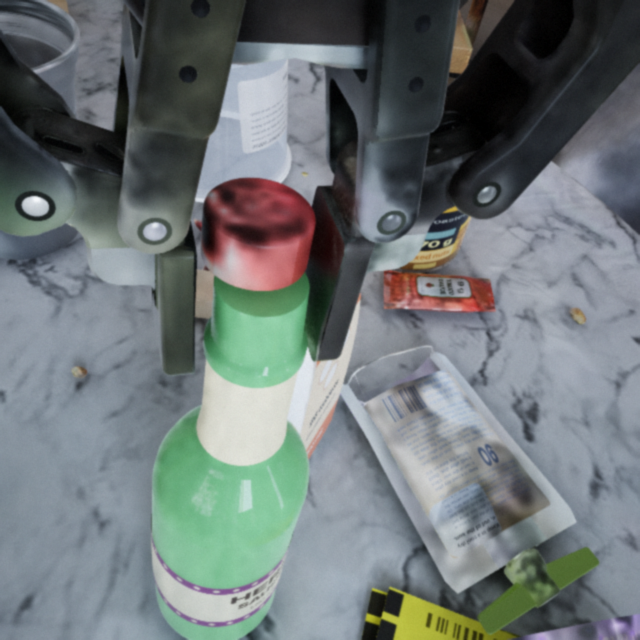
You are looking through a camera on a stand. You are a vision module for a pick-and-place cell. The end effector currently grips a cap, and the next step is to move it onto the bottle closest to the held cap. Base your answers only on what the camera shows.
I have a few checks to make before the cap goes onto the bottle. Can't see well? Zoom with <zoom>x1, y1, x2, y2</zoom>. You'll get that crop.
<zoom>130, 170, 350, 390</zoom>
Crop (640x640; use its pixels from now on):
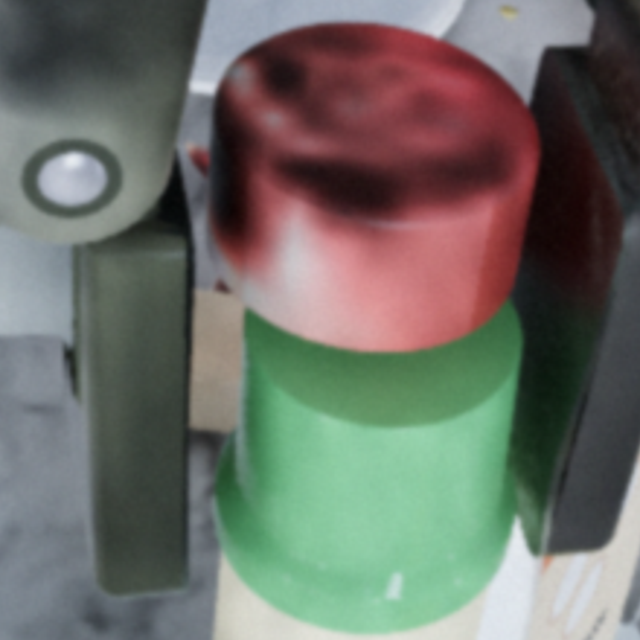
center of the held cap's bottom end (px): (362, 245)
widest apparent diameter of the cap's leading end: 314 px
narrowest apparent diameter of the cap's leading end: 201 px
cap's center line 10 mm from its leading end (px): (379, 143)
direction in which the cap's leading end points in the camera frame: [-0.19, 0.69, 0.70]
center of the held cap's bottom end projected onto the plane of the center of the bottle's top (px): (362, 255)
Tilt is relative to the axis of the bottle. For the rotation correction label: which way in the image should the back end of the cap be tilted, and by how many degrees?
Left, 4°
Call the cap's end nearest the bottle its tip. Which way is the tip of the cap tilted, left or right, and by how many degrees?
Left, 4 degrees
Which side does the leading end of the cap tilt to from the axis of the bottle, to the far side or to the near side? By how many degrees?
near side, 2 deg
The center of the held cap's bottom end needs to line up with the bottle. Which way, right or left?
right
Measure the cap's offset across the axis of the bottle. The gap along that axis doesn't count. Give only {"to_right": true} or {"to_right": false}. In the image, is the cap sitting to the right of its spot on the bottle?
{"to_right": false}
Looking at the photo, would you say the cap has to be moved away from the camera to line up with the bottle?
No
